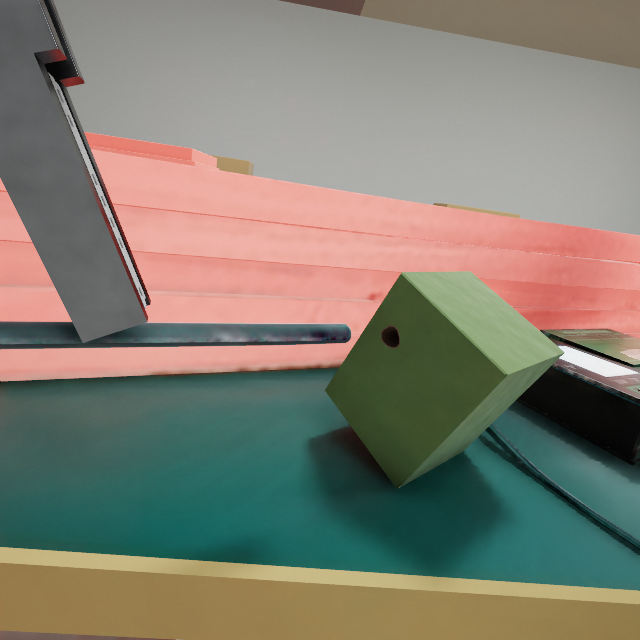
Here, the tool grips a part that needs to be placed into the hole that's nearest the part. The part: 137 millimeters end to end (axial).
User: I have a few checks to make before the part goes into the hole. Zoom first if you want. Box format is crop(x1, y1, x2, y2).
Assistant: crop(230, 180, 520, 470)
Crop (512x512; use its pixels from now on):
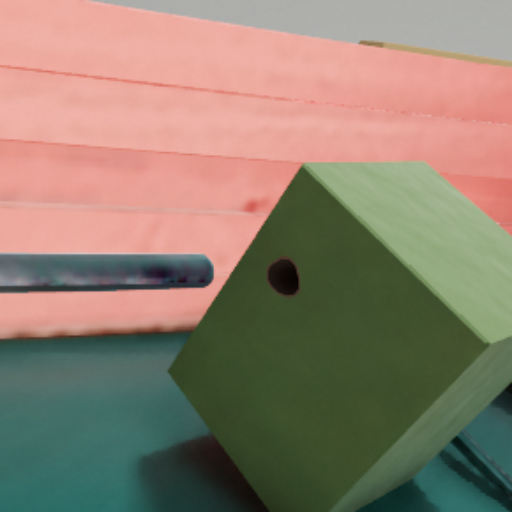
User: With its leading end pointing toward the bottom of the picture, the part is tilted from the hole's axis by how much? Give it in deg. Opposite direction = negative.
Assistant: +7
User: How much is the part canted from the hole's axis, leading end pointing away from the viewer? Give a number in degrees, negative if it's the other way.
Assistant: -10
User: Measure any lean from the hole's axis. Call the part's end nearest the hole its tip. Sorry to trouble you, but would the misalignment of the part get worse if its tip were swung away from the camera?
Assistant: No
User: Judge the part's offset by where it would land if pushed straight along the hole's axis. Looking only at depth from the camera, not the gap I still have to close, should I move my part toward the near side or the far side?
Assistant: Toward the far side.
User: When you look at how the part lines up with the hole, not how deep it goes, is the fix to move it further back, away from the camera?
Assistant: Yes
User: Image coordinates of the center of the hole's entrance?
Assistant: x=283, y=278
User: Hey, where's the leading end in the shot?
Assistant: x=207, y=271
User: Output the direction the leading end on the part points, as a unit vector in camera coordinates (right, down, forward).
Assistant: [0.84, 0.01, 0.54]
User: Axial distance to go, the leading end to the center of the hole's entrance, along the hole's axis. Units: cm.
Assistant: 2.80 cm
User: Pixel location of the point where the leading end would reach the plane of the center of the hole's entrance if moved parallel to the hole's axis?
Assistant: x=312, y=255
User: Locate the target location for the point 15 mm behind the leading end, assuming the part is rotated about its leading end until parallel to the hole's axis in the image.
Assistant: x=136, y=281
